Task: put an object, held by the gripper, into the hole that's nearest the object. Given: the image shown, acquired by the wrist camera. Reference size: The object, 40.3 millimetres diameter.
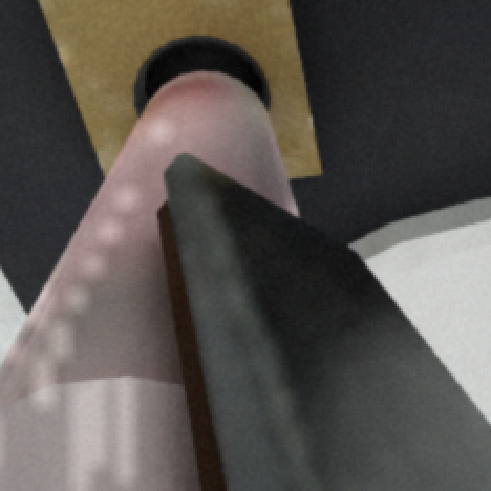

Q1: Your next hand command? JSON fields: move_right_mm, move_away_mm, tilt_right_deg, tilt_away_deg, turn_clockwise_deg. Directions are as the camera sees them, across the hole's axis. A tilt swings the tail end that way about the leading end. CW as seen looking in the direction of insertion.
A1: {"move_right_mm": -3.0, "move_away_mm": -6.7, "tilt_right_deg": 0, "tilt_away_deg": 11, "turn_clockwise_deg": 0}
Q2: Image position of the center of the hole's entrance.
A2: (200, 100)
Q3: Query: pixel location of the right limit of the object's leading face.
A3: (271, 144)
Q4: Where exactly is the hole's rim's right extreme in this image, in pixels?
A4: (264, 109)
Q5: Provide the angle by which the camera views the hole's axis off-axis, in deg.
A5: 26
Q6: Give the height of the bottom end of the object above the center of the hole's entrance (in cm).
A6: 0.9
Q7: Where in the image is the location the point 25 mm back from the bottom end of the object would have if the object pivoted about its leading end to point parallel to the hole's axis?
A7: (199, 181)
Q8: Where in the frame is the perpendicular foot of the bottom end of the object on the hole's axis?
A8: (198, 114)
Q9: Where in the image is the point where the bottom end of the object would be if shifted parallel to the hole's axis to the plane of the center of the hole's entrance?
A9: (207, 120)
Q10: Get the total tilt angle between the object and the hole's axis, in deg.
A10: 11
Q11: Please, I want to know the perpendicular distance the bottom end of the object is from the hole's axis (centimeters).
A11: 0.7
